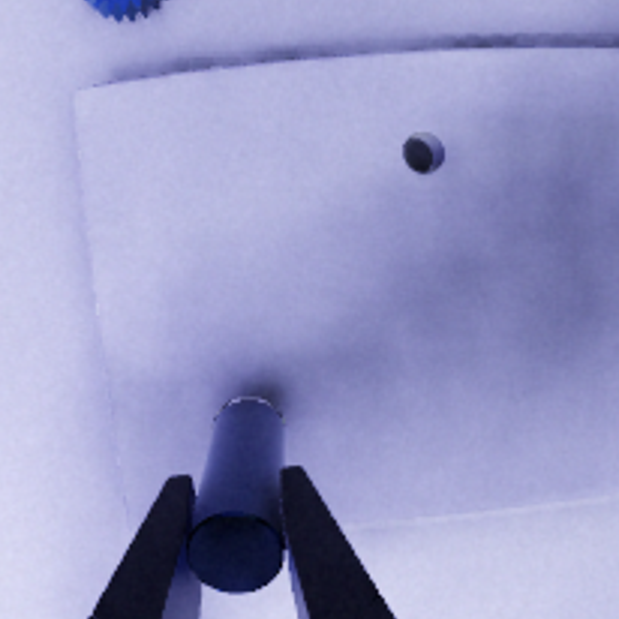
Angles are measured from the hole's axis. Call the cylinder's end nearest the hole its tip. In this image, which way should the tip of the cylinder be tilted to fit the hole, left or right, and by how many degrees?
Right, 2 degrees

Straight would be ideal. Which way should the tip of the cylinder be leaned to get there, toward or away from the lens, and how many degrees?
Away from the lens, 8°

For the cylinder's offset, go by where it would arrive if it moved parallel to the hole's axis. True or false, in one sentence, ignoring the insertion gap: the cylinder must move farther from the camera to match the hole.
True, it must move farther from the camera.
